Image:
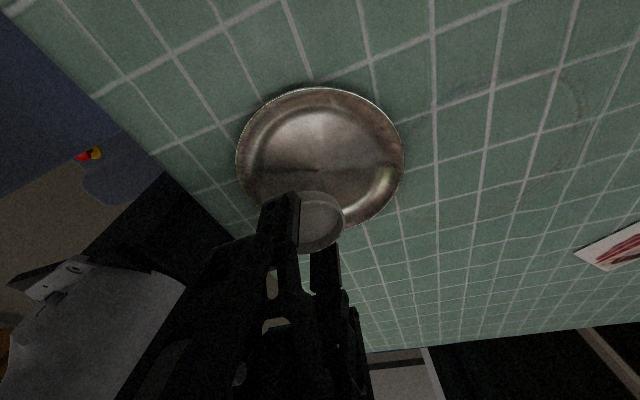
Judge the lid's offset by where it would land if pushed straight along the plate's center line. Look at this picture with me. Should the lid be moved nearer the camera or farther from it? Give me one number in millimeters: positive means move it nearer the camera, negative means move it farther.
+10 mm

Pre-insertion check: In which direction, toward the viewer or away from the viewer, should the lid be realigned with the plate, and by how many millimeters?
Toward the viewer, 10 mm

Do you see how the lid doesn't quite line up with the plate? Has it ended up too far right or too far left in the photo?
It's ended up too far left.

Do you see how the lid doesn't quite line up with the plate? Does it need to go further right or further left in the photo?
It needs to go further right.

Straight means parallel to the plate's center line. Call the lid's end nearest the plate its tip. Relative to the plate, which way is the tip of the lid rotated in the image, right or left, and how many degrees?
Left, 13 degrees

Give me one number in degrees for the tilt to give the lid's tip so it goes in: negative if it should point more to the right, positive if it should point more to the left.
-13°

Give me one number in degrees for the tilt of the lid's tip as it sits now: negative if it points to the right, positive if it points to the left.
+13°
